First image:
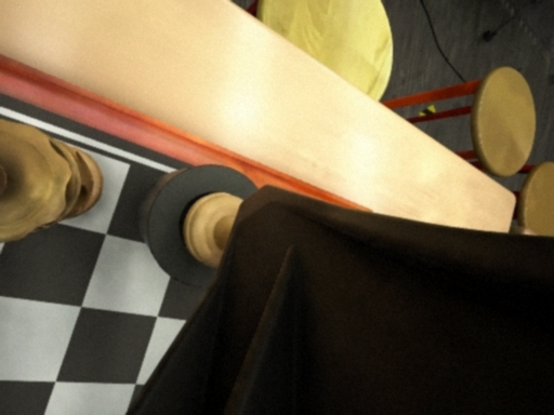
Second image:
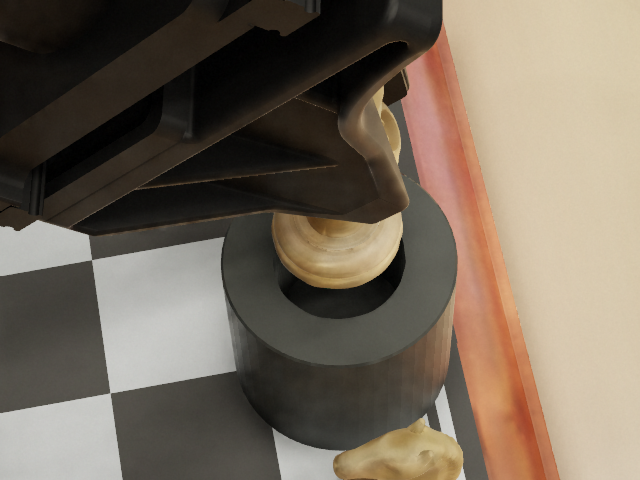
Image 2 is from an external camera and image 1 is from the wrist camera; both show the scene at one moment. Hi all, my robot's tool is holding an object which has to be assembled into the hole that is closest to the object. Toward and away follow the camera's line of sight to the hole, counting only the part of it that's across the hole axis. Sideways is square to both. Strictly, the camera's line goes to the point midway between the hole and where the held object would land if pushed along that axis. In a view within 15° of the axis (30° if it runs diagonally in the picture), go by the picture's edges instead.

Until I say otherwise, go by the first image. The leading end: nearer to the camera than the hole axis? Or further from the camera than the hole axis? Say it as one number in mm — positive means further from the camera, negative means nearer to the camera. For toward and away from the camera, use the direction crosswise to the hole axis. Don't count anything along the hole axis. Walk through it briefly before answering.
The first image: leading end at (218, 229), hole at (214, 226)
The second image: leading end at (336, 230), hole at (339, 258)
Let g be the gap along the axis, d the offset away from the first image's camera, and s the offset downward in the first image
s ≈ 0.2 mm
In the first image it looks 2.0 mm out along the axis: 0.31 g + 0.95 d = 2.0
In the second image it looks 6.6 mm out along the axis: 0.46 g - 0.89 d - 0.04 s = 6.6
Solving: g = 11.3 mm, d = -1.6 mm
So: -1.6
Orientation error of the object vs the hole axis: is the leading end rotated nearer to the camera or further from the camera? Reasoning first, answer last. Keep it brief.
Leading end at (218, 229)
10 mm back along its center line: (228, 232)
If it were straight, that would be at (226, 232)
The difference has a component of 2.1 px further from the camera
At about 2.42 px/mm, that's 2.1 / 2.42 = 0.9 mm
Its tail end leans asin(0.9 / 10) = 5° that way, so its leading end points nearer to the camera
So: nearer
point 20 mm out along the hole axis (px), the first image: (228, 232)
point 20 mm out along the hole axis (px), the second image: (337, 218)
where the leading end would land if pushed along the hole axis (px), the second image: (337, 252)
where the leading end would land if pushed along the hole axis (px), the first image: (210, 226)
